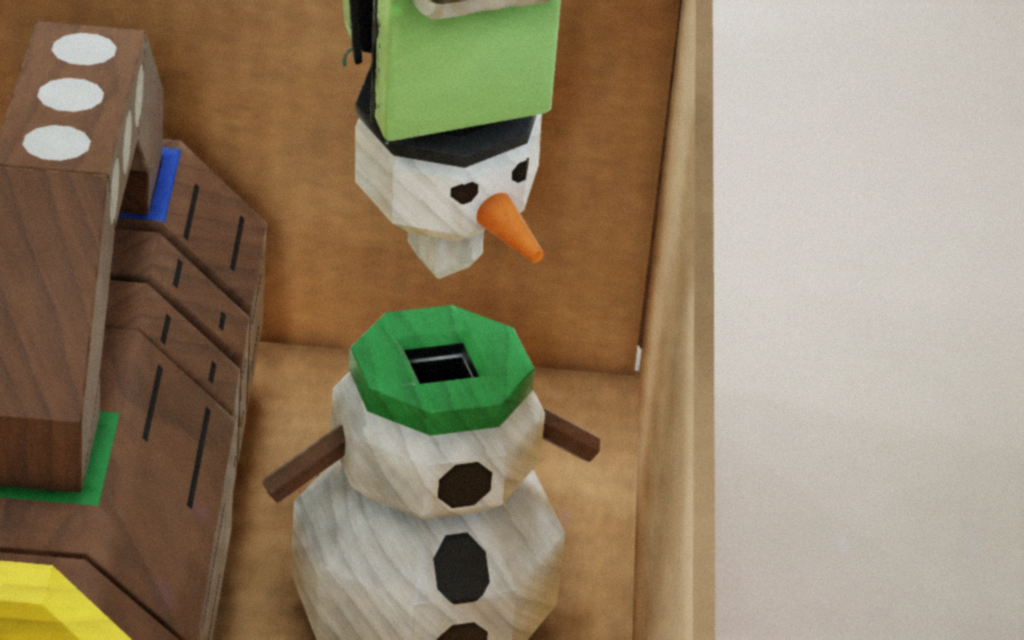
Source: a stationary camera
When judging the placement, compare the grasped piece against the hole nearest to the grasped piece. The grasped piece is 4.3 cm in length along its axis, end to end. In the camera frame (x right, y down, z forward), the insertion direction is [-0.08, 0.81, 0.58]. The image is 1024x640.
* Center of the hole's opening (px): (442, 356)
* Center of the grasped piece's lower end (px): (444, 262)
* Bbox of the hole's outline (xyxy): [398, 332, 486, 381]
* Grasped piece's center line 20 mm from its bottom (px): (447, 157)
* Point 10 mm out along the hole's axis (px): (446, 300)
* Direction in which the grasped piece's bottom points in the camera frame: [-0.04, 0.72, 0.69]
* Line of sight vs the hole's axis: 54 degrees
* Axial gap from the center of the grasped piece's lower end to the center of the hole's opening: 14.6 mm
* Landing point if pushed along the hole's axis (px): (438, 345)
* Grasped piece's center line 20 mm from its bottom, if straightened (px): (453, 144)
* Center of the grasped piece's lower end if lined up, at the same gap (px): (448, 273)
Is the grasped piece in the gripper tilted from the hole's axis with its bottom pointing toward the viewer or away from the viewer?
Away
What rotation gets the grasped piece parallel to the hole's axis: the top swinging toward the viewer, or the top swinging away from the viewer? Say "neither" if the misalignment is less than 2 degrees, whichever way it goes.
Away
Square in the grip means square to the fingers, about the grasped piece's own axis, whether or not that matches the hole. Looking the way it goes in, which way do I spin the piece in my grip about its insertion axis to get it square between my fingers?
Clockwise
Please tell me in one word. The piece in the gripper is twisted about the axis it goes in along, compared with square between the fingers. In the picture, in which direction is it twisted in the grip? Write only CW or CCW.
CCW
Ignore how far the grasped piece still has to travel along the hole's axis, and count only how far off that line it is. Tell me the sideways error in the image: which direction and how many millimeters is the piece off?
Left, 0.8 mm
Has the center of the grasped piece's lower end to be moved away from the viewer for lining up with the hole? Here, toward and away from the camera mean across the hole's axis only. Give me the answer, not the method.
No
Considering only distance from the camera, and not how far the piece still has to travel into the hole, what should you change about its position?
Move it closer to the camera
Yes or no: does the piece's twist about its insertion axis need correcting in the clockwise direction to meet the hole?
Yes
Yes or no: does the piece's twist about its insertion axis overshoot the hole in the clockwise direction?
No
